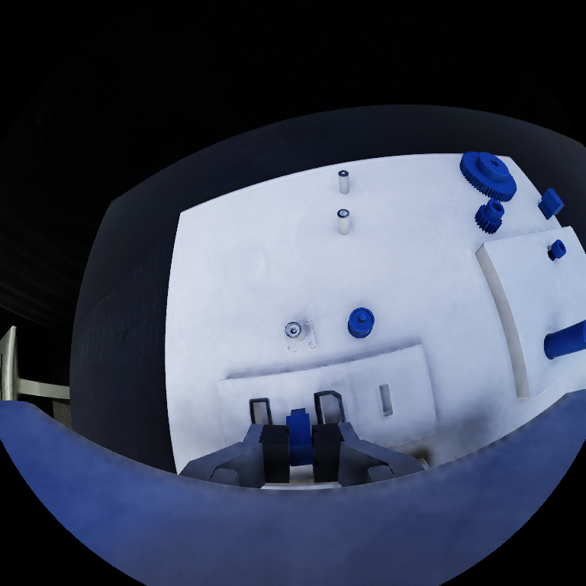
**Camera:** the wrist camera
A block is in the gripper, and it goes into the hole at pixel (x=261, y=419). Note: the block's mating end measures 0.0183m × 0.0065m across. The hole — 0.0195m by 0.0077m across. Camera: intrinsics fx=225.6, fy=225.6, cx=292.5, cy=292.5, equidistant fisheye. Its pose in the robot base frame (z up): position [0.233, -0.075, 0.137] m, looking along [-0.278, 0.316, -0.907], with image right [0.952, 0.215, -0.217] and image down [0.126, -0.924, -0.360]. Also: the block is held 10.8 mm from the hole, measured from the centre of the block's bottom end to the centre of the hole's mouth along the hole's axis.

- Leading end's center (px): [300, 426]
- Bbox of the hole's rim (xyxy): [252, 401, 270, 436]
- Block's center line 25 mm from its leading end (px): [301, 453]
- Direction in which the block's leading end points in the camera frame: [0.03, 0.14, 0.99]
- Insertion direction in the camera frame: [0.22, 0.36, 0.91]
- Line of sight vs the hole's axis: 23°
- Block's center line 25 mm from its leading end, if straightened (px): [288, 439]
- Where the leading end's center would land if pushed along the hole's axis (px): [304, 421]
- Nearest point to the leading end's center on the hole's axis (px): [253, 422]
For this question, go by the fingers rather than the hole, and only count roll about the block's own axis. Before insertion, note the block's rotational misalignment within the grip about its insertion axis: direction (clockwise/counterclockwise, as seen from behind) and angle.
Counterclockwise, 7°
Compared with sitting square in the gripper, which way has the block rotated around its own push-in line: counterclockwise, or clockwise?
It has rotated counterclockwise, by 7 degrees.
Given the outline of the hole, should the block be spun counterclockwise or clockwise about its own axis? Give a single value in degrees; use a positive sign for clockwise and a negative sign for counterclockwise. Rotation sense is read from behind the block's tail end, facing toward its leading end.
-2
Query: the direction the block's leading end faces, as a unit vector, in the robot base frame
[-0.23, 0.19, -0.95]
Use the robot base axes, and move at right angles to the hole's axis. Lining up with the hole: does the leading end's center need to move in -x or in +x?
-x
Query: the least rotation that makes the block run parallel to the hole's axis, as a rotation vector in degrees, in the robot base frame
[-11, -13, 0]
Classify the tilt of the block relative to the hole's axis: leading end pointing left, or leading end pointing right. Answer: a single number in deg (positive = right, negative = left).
-11
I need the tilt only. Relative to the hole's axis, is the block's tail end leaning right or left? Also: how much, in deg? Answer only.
Right, 11°
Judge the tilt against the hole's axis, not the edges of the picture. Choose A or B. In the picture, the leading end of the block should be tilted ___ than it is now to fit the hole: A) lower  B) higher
A
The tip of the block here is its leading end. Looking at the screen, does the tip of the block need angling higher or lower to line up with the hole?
Lower
